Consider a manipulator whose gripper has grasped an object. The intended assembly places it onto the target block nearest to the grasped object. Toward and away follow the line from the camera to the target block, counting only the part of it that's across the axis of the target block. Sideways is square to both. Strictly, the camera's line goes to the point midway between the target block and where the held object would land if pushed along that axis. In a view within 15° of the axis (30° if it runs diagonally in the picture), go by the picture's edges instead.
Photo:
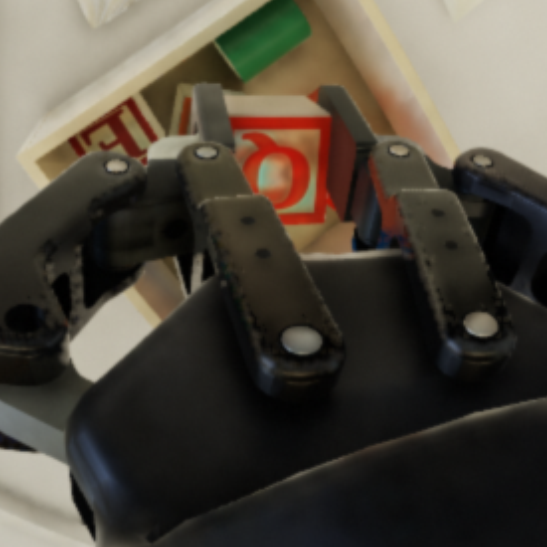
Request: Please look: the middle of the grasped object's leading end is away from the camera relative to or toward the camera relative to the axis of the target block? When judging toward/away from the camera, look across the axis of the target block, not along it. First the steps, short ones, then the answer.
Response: Leading end at (255, 143), target block at (214, 137)
Gap along the axis ≈ 54.5 mm
Pushed straight on, it lands at (228, 107)
Its miss has a component of 18.9 px toward the camera
Scale that way ≈ 2.46 px/mm
Offset = 18.9 / 2.46 = 7.7 mm
So: toward
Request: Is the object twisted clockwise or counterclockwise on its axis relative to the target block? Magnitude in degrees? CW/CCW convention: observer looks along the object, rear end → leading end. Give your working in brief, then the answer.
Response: Across its leading end, its midline runs from (206, 143) to (303, 143)
Matched to the target block, that would run from (207, 137) to (302, 150)
So it's rolled about 8° counterclockwise
So: counterclockwise, 8°
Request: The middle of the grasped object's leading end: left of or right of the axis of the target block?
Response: right
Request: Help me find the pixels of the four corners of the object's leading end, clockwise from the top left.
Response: (208, 94), (306, 94), (300, 190), (204, 191)
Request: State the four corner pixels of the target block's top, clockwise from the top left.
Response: (183, 95), (259, 106), (244, 178), (170, 168)
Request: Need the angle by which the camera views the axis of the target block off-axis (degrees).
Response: 17°
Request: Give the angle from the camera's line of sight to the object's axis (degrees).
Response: 18°
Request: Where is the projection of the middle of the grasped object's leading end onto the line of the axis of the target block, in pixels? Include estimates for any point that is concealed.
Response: (237, 182)
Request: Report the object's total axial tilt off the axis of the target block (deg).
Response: 1°
